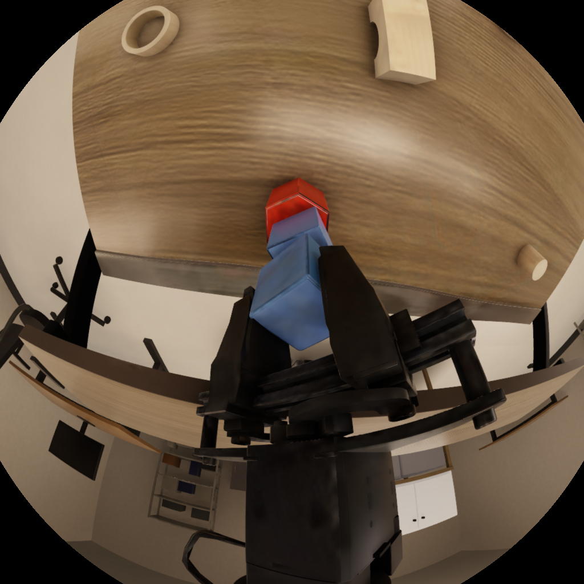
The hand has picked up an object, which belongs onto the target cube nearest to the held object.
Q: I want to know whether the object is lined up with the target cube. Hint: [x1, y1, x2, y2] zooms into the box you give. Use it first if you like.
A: [220, 180, 400, 360]
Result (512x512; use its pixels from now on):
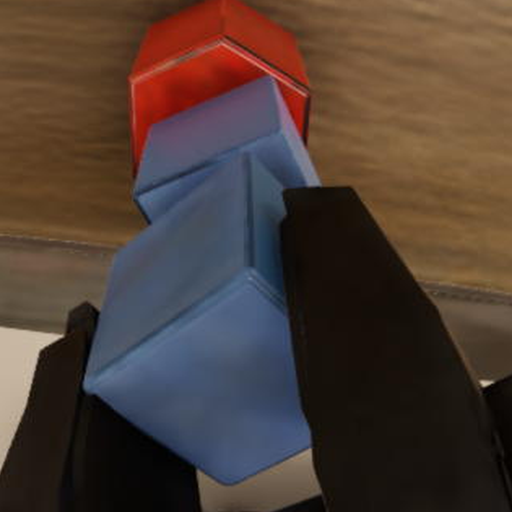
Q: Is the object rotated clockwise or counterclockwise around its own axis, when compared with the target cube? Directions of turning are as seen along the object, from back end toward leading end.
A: counterclockwise
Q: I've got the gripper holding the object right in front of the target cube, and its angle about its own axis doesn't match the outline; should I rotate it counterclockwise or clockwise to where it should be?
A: Rotate it 17° clockwise.
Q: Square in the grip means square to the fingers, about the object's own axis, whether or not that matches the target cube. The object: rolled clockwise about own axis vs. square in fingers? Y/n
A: no
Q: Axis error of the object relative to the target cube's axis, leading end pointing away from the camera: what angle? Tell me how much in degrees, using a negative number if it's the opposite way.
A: -1
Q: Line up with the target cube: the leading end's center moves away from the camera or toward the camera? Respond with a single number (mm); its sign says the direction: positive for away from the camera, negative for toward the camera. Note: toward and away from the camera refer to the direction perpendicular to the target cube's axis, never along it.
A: -0.1
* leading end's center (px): (237, 264)
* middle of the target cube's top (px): (240, 232)
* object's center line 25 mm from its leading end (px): (237, 375)
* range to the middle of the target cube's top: 11.5 cm
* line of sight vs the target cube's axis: 33 degrees
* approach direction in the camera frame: [0.03, -0.64, 0.76]
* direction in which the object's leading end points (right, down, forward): [0.04, -0.65, 0.76]
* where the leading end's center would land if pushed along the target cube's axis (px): (237, 233)
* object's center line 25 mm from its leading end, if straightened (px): (238, 374)
